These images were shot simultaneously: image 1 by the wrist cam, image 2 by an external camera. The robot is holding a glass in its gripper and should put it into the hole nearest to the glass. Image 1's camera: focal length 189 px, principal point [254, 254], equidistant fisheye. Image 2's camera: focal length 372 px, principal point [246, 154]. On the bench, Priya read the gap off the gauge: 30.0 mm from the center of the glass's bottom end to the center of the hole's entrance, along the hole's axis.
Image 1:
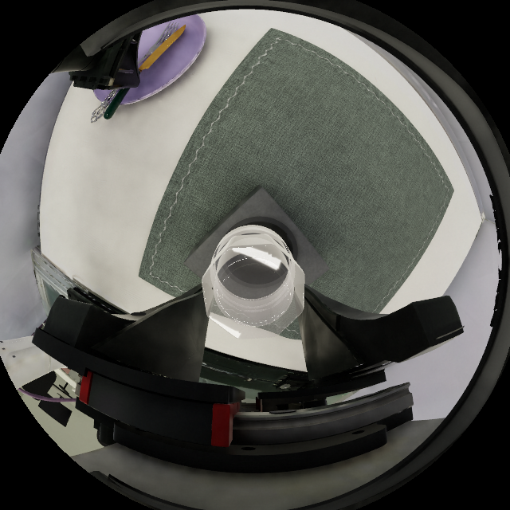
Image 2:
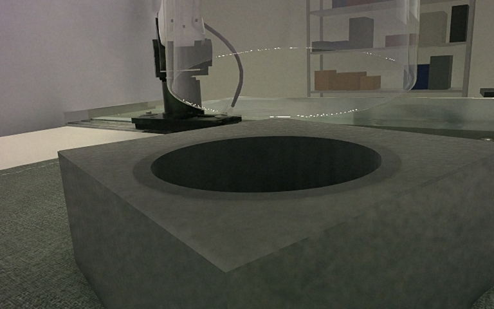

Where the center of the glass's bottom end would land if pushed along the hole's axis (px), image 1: [251, 253]
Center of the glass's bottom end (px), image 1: [252, 264]

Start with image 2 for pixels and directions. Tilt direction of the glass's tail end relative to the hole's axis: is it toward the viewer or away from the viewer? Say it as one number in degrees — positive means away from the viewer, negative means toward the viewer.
-15
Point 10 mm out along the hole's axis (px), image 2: [263, 130]
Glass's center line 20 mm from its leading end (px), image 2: [287, 13]
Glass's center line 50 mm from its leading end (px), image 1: [253, 278]
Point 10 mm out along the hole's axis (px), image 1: [259, 258]
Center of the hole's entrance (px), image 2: [264, 156]
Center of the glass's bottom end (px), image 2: [287, 74]
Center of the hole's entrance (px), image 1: [259, 255]
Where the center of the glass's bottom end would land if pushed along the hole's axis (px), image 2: [289, 157]
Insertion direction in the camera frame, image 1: [-0.04, -0.41, 0.91]

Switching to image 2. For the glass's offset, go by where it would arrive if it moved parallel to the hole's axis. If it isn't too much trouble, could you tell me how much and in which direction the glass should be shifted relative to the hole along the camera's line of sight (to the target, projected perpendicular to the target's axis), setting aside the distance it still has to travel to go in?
3.4 mm away from the camera

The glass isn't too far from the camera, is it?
No, it isn't.
